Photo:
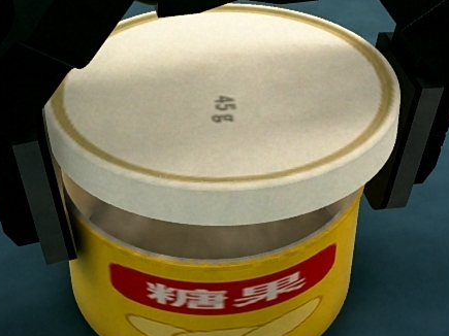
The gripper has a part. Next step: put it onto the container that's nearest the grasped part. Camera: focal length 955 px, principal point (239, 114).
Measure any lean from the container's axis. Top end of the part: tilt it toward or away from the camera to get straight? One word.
toward
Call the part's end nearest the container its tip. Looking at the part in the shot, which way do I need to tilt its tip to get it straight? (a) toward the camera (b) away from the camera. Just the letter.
b
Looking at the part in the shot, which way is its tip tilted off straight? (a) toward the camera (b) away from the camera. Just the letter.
a
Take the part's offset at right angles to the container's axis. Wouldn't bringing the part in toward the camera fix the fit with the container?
No
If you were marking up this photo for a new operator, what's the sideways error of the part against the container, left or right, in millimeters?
Right, 3 mm
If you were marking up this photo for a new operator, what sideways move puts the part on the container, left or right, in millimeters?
Left, 3 mm
